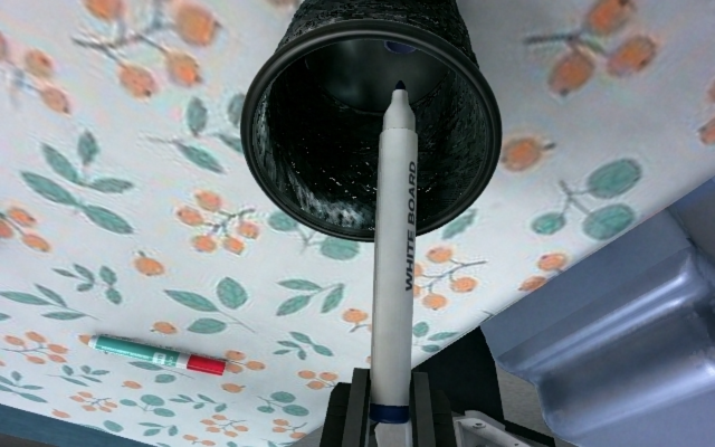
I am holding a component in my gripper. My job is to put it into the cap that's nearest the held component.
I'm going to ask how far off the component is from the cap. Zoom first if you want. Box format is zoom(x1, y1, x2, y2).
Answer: zoom(310, 0, 470, 160)
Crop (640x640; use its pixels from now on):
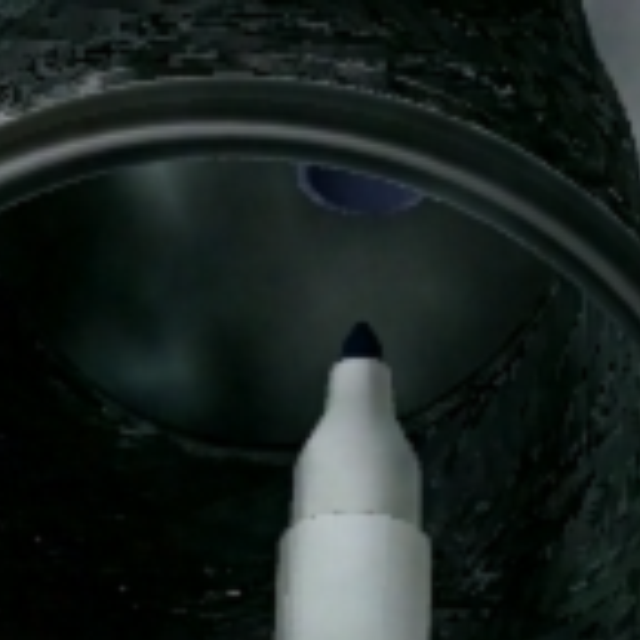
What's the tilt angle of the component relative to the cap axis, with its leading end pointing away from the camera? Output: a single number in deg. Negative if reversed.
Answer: 3
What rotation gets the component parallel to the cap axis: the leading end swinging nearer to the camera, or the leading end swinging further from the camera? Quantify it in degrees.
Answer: 3° nearer
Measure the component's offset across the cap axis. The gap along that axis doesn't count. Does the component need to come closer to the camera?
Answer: No.
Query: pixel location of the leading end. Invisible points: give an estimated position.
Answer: x=362, y=325
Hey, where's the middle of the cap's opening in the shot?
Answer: x=368, y=172
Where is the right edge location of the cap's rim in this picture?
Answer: x=430, y=172
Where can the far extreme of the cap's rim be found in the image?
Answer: x=367, y=210
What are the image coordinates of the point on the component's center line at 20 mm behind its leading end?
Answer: x=356, y=494
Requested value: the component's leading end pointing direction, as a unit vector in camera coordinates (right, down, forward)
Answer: [0.06, -0.96, 0.28]
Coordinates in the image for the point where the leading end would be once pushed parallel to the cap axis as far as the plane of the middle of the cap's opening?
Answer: x=367, y=156
